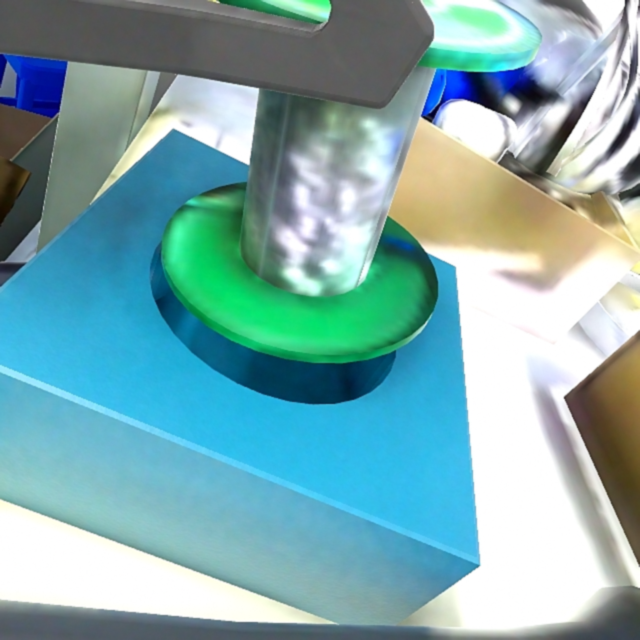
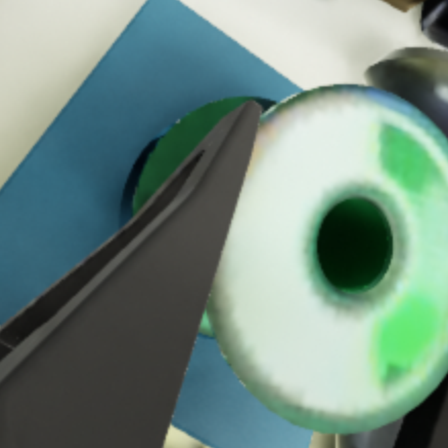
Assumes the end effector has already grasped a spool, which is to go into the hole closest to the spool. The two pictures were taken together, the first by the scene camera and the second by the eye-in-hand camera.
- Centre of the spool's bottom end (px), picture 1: (303, 261)
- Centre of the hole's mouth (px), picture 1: (282, 297)
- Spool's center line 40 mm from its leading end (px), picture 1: (333, 132)
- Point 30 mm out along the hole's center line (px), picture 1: (321, 221)
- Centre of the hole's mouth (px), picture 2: (226, 215)
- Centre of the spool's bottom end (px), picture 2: (245, 210)
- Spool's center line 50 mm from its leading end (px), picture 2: (312, 231)
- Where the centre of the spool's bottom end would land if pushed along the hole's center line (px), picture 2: (227, 215)
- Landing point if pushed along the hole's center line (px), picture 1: (283, 299)
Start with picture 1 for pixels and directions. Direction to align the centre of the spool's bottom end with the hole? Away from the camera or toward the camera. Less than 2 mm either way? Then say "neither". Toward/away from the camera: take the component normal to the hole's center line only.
neither
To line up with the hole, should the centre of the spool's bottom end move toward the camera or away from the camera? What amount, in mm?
0 mm
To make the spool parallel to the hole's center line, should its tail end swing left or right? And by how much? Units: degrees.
Right, 12°
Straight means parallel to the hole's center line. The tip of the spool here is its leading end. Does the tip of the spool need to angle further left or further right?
Further left
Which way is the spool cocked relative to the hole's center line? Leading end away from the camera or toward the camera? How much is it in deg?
Away, 4°
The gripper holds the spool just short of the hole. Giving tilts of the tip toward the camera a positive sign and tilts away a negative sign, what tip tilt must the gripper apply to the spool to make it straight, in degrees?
+4°
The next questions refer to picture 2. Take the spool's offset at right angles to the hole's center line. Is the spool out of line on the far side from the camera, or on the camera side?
On the far side from the camera, 1 mm.
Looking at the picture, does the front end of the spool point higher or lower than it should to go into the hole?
higher
